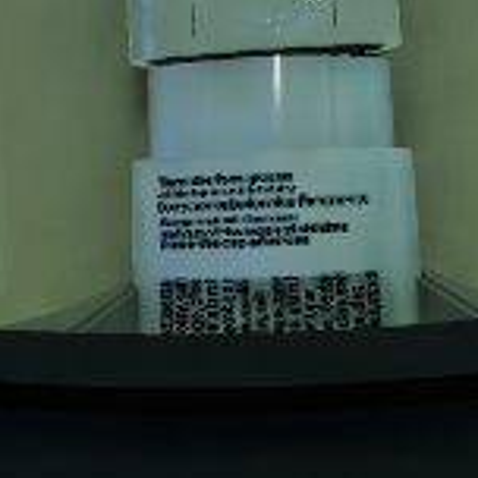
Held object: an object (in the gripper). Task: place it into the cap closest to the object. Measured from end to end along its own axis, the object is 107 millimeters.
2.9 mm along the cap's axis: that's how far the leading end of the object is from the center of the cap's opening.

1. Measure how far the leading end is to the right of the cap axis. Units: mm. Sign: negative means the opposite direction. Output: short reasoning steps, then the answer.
Leading end at [269, 72], cap at [266, 56]
Gap along the axis ≈ 2.9 mm
Pushed straight in, it lands at [268, 55]
Its miss has a component of 1.5 px right
Scale that way ≈ 5.95 px/mm
Offset = 1.5 / 5.95 = 0.3 mm
So: 0.3

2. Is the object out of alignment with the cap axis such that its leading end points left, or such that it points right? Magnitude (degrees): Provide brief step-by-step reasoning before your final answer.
Leading end at [269, 72]
30 mm back along its center line: [276, 250]
If it were straight, that would be at [281, 249]
The difference has a component of 4.8 px left
At about 6.14 px/mm, that's 4.8 / 6.14 = 0.8 mm
Its back end leans asin(0.8 / 30) = 2° that way, so its leading end points right
So: Right, 2°

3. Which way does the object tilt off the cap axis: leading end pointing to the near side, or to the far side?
Far side

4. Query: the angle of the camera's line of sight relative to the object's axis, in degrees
78°

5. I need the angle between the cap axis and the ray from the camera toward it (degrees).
86°
